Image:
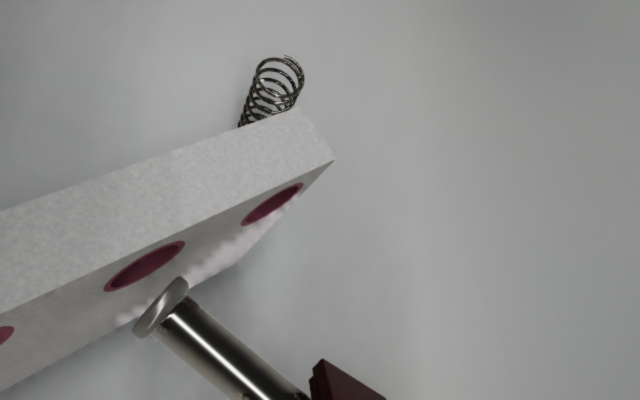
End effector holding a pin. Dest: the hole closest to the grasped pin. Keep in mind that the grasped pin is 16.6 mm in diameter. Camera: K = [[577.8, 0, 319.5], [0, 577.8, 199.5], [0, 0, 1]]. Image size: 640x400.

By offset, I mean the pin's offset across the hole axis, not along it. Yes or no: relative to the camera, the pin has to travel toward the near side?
Yes
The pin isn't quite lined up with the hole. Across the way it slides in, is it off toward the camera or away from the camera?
away
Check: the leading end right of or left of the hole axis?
Left
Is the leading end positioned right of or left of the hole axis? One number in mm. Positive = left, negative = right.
2.6
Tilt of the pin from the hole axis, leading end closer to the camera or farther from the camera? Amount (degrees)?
Closer, 7.2°
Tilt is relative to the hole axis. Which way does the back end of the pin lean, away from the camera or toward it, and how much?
Away from the camera, 7.2 degrees.
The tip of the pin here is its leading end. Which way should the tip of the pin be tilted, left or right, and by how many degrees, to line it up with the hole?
Right, 17.7 degrees
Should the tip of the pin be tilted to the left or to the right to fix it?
The tip should be tilted to the right.
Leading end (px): (154, 302)
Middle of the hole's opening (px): (145, 266)
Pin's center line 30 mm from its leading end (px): (254, 385)
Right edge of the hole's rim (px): (178, 246)
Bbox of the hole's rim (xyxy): [110, 245, 178, 287]
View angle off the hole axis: 77.7°
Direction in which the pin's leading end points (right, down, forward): [-0.76, -0.65, -0.07]
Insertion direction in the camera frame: [-0.56, -0.81, 0.15]
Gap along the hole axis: 8.0 mm
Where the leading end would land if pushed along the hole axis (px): (136, 273)
